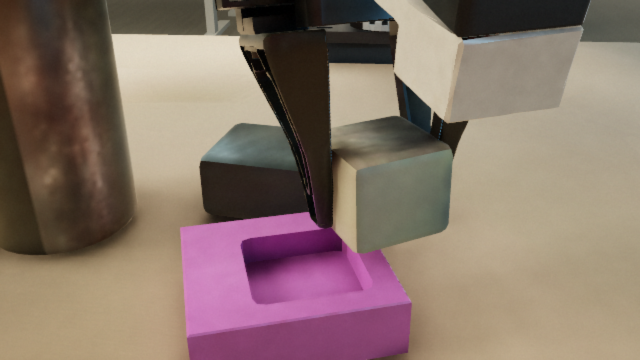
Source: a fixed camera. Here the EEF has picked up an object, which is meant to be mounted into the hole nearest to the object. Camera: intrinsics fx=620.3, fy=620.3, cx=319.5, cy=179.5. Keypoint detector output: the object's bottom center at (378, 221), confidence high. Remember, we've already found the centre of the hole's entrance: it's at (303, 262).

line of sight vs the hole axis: 56°
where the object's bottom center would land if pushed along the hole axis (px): (377, 251)

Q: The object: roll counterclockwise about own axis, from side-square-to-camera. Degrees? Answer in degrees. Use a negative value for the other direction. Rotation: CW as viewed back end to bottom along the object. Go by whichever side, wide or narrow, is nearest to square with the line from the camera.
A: 29
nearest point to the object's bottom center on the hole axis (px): (302, 231)
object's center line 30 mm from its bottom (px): (379, 150)

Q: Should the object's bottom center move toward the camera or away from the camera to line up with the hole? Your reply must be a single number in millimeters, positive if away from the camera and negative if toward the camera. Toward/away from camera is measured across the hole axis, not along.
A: -8.2

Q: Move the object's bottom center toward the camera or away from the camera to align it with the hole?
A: toward

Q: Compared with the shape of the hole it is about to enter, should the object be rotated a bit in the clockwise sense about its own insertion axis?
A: Yes

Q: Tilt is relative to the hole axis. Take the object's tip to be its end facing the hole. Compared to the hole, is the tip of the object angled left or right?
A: Right.

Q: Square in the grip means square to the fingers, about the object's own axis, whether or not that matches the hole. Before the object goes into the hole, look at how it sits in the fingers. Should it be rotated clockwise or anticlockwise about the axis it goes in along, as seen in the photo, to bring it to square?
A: It should be rotated clockwise.
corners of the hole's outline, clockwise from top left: (239, 239), (344, 226), (376, 288), (253, 306)

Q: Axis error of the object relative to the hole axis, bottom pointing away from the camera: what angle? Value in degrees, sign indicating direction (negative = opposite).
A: 0
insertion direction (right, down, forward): [0.01, 0.89, 0.45]
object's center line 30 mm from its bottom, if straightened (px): (381, 150)

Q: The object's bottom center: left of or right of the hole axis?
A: right

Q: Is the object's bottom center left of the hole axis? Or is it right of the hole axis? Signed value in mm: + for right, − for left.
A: 28.9
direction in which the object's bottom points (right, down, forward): [0.03, 0.90, 0.44]
